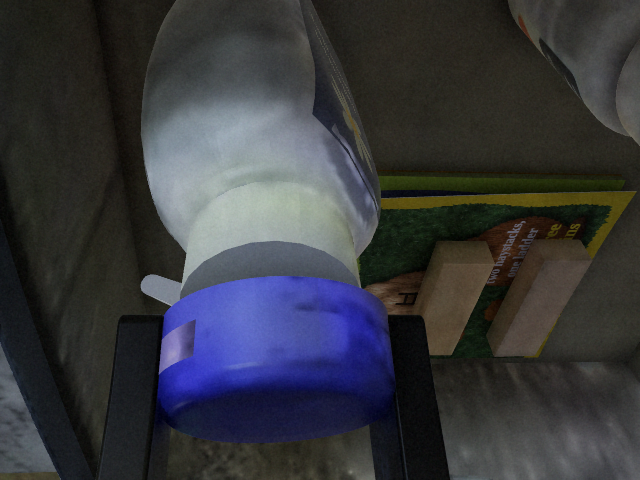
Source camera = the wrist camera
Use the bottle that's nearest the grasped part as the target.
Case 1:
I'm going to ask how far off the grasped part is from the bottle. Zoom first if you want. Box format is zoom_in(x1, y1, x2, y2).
zoom_in(120, 100, 470, 450)
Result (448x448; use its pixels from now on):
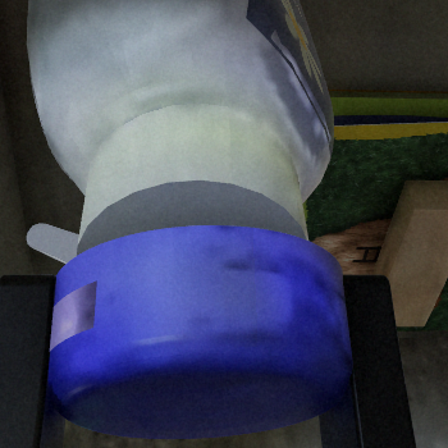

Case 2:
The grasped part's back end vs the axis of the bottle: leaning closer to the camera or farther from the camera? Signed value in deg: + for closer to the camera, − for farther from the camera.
-17

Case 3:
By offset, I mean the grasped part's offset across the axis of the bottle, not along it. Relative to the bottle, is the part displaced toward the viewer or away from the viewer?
Toward the viewer

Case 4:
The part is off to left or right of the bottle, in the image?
Right

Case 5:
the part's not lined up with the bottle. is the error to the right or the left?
to the right

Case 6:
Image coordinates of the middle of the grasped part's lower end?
(199, 285)

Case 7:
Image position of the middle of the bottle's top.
(194, 266)

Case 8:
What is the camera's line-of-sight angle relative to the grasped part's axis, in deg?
67 degrees

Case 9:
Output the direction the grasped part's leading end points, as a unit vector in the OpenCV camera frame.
[-0.06, -0.86, 0.51]

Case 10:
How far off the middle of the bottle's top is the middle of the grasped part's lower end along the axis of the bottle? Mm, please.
9 mm

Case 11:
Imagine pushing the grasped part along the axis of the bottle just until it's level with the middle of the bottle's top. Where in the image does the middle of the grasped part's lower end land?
(198, 236)
